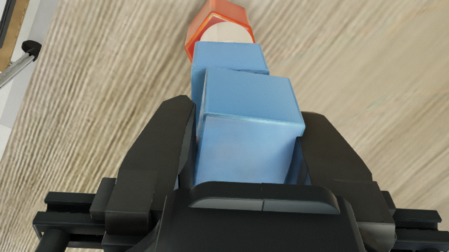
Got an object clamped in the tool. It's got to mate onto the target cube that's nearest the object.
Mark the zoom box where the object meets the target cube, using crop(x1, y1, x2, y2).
crop(120, 20, 310, 210)
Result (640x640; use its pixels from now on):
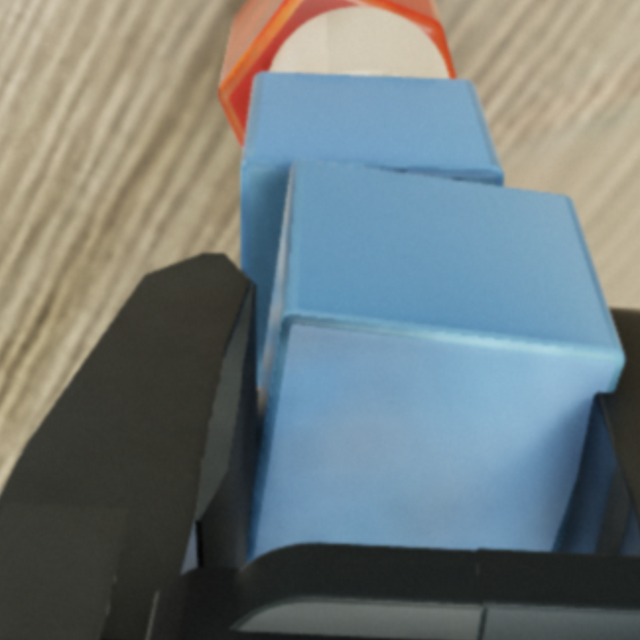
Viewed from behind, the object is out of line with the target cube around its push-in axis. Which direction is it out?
Clockwise
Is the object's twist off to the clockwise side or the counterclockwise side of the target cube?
clockwise
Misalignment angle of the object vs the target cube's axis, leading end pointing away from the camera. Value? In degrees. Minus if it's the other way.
-3.6
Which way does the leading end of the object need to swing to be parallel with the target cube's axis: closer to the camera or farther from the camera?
farther
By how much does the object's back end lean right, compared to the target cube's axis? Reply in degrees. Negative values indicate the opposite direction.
-1.2
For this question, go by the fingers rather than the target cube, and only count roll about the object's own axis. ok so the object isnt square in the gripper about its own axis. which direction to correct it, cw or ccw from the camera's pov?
ccw
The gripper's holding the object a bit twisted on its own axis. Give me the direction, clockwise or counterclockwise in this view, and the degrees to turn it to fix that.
Counterclockwise, 6.8°
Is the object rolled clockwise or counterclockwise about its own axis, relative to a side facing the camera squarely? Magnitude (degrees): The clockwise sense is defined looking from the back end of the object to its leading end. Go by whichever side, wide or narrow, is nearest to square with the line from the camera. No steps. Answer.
15.0 degrees clockwise
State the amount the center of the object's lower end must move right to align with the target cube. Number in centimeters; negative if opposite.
-0.47
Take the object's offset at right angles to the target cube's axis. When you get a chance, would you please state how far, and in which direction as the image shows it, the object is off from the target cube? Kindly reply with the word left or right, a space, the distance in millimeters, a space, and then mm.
right 4.7 mm
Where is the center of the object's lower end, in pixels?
[409, 295]
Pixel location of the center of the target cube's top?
[366, 285]
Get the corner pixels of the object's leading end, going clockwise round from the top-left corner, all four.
[292, 153], [578, 193], [509, 417], [258, 387]
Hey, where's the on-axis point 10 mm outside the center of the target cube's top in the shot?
[369, 330]
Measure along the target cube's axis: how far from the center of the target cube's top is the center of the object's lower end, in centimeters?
0.37 cm
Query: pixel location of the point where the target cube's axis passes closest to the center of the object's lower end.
[367, 301]
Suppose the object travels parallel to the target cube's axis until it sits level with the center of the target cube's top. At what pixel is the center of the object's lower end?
[407, 279]
